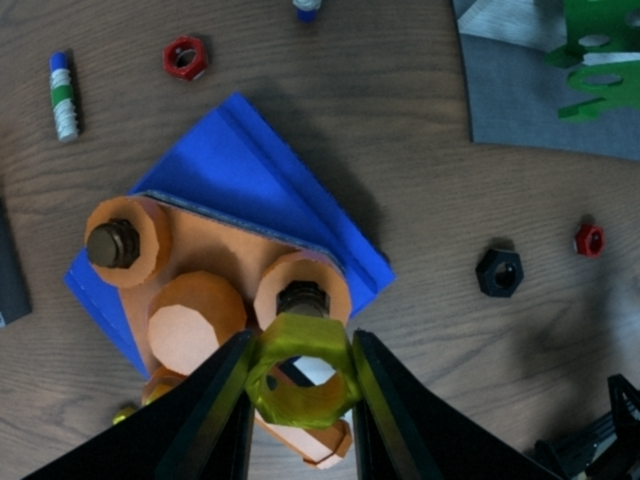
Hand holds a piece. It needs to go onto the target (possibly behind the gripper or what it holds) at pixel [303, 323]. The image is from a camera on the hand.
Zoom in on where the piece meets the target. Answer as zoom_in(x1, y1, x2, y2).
zoom_in(220, 250, 420, 450)
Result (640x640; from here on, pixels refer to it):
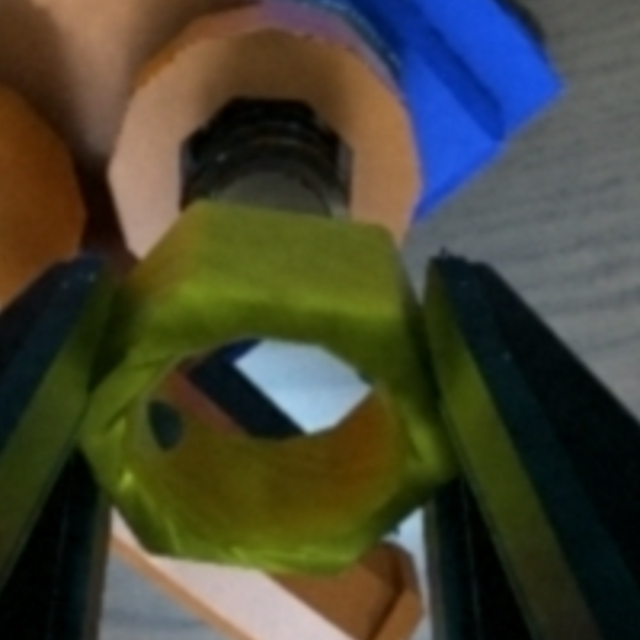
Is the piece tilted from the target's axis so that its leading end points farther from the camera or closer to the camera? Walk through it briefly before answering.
If it were straight, the piece would be seen about 28° from end-on
It's seen about 34° from end-on
Its rear end leans 34 - 28 = 6° farther from the camera, so its leading end points closer to the camera
Final answer: Closer
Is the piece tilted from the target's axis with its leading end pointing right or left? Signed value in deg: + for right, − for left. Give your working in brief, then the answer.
Leading end at (268, 346)
10 mm back along its center line: (266, 409)
If it were straight, that would be at (269, 400)
The difference has a component of 3.3 px left
At about 11.61 px/mm, that's 3.3 / 11.61 = 0.3 mm
Its rear end leans asin(0.3 / 10) = 2° that way, so its leading end points right
Final answer: 2
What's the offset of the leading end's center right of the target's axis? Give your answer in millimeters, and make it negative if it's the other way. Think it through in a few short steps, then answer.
Leading end at (268, 346), target at (268, 236)
Gap along the axis ≈ 28.1 mm
Pushed straight on, it lands at (266, 236)
Its miss has a component of 1.7 px left
Scale that way ≈ 8.37 px/mm
Offset = 1.7 / 8.37 = 0.2 mm
Final answer: -0.2
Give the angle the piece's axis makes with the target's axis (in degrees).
6
